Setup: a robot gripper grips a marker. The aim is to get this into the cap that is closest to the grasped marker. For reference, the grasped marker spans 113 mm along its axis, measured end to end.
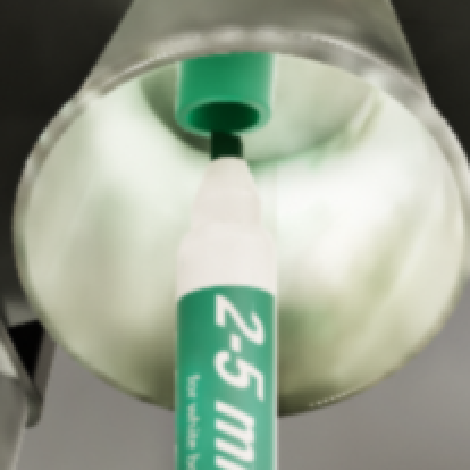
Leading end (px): (223, 131)
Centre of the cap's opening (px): (223, 117)
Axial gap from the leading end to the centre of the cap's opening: 1.5 mm
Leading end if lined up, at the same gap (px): (222, 126)
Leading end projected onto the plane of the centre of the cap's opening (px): (223, 122)
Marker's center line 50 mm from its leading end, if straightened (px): (209, 422)
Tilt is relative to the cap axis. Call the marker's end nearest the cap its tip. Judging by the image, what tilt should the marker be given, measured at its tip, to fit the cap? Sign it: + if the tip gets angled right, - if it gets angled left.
2°
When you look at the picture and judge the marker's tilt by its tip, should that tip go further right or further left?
The tip should go further right.
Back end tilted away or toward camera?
toward
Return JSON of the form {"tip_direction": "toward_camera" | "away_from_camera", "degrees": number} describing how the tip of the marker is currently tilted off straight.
{"tip_direction": "away_from_camera", "degrees": 6}
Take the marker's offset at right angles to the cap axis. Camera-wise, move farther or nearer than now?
Nearer
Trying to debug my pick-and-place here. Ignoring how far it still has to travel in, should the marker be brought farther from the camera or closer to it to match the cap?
Closer
